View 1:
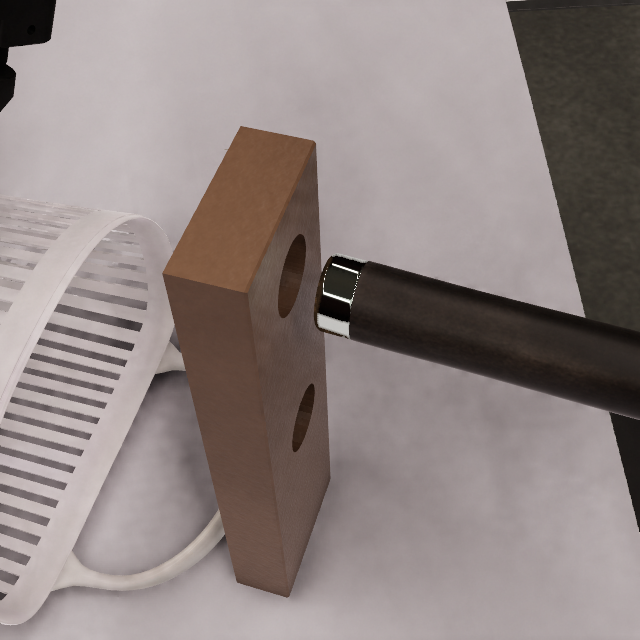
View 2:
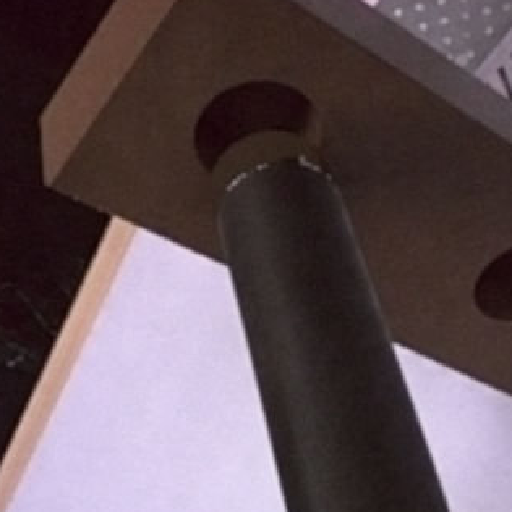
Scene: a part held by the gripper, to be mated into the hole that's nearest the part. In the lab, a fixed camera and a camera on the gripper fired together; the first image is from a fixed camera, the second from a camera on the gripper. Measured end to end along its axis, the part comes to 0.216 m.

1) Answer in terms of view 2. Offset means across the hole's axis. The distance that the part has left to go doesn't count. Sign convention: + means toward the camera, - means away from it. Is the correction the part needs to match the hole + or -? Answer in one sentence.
The correction is +.

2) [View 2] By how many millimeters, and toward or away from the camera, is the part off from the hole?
2 mm away from the camera.
